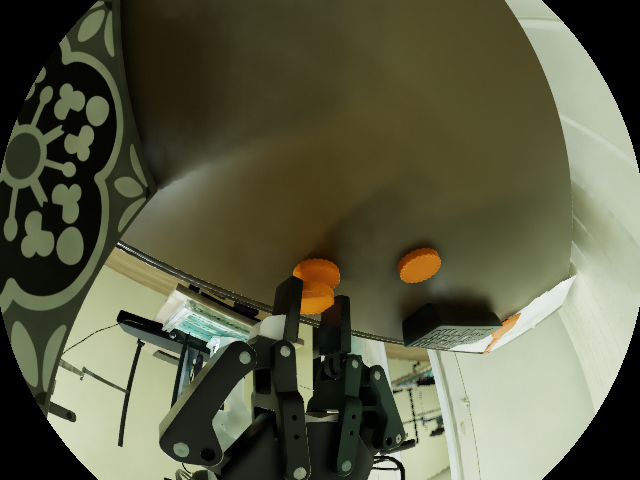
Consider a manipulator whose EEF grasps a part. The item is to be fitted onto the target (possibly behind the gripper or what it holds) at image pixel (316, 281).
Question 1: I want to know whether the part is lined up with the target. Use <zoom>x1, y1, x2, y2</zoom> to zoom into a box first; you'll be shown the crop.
<zoom>250, 220, 380, 350</zoom>
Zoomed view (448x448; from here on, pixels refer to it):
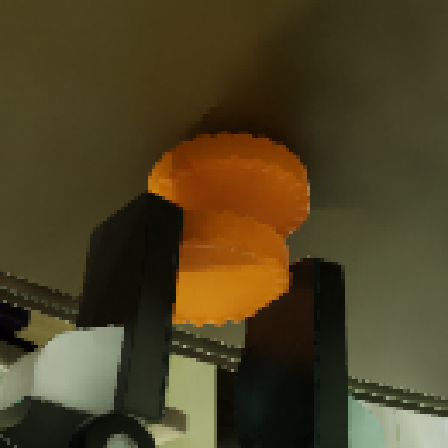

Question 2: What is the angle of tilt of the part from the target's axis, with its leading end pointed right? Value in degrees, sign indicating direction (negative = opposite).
0

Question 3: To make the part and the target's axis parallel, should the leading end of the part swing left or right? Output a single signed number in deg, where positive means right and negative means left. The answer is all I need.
0

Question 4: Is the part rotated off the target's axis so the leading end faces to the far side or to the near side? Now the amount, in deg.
1 deg to the near side

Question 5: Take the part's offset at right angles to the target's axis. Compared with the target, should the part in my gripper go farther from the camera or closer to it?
It should go farther from the camera.

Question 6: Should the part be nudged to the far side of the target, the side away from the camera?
Yes
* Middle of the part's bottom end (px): (202, 256)
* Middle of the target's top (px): (229, 210)
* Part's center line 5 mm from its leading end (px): (202, 279)
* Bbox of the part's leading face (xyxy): [116, 207, 288, 297]
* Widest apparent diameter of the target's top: 162 px
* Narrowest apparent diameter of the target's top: 95 px
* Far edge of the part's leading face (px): (204, 297)
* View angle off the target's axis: 54 deg
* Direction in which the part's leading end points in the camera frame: [-0.03, -0.70, 0.71]
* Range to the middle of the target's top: 15.4 cm
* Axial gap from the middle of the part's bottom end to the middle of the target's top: 0.012 m
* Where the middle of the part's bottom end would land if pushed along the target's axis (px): (201, 205)
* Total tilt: 1 deg
